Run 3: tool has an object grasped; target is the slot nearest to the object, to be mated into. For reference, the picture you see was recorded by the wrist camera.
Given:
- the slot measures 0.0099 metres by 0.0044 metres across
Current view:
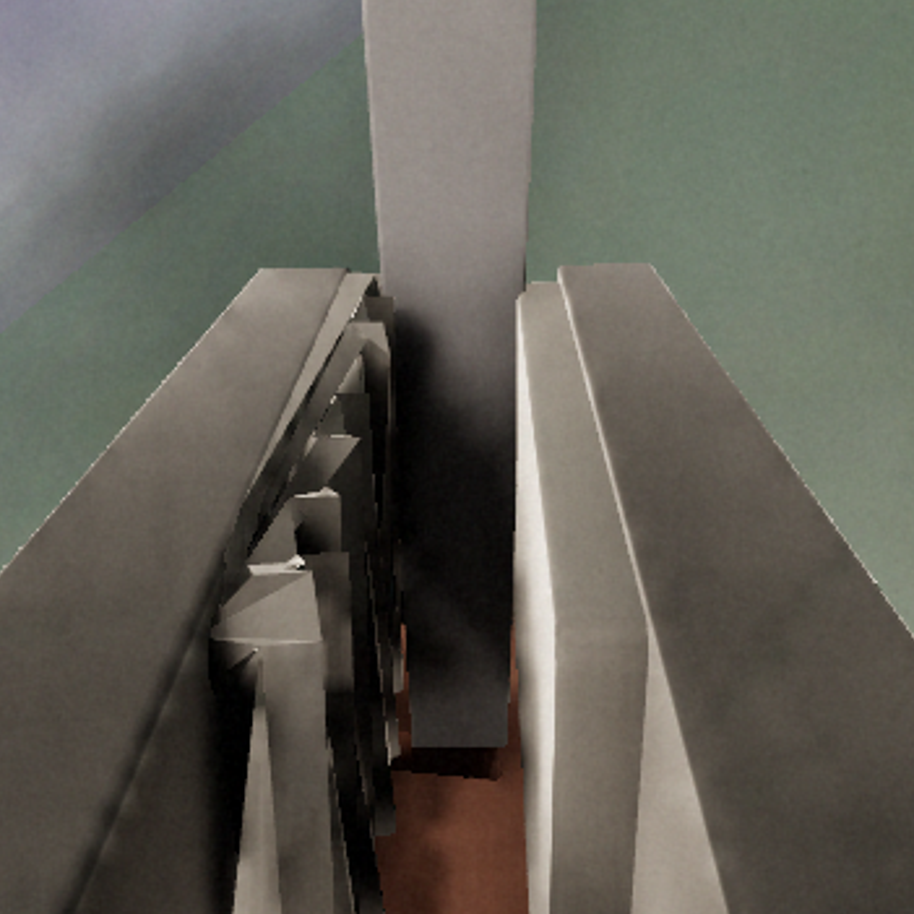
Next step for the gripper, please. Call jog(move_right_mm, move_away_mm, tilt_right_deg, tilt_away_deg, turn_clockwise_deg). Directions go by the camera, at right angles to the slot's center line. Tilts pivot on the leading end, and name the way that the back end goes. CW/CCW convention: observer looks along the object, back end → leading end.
jog(-1.5, -0.6, 14, -12, -8)
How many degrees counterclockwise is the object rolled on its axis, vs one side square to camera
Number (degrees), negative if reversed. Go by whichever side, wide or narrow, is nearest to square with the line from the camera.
0
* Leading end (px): (459,741)
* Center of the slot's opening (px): (434,754)
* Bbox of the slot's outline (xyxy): [368, 730, 500, 779]
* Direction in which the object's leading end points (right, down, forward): [0.01, 0.98, 0.20]
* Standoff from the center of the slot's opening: 1.3 mm
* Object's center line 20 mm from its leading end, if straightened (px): (523,504)
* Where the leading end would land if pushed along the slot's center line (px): (456,754)
